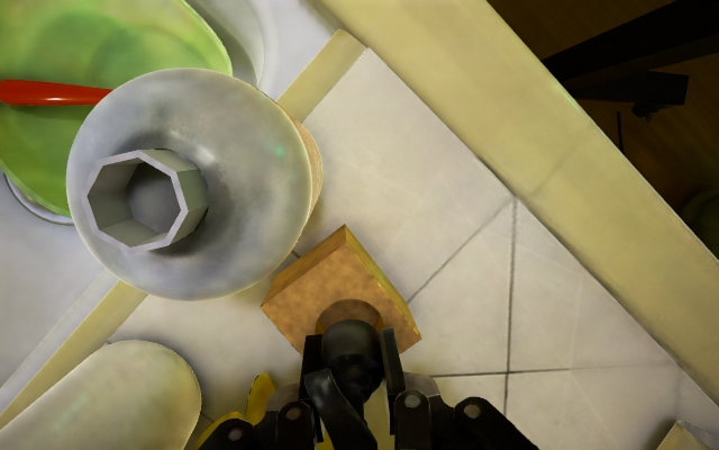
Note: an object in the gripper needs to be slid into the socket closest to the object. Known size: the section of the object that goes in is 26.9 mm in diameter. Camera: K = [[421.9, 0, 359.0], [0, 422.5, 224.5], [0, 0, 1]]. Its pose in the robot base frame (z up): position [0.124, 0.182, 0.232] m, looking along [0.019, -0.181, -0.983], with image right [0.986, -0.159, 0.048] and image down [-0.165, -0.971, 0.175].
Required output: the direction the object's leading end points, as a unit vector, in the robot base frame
[0.03, 0.28, -0.96]
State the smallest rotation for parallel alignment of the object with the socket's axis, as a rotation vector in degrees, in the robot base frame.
[-16, 2, 0]
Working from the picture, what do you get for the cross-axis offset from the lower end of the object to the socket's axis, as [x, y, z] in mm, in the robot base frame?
[0.5, 2.0, 0.0]
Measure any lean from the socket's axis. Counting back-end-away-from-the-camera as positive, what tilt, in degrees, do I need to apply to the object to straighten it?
-16 degrees
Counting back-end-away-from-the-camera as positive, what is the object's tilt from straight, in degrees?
16 degrees
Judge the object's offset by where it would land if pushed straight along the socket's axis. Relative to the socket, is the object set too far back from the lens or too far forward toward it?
Too far back from the lens, 2 mm.
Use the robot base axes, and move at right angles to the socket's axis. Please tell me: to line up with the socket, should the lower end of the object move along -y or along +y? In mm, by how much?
+y, 2 mm
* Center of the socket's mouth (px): x=350, y=332
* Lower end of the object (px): x=350, y=342
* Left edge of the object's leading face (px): x=319, y=344
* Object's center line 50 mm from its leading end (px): x=356, y=443
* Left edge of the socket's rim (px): x=314, y=334
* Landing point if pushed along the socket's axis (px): x=349, y=336
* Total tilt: 16°
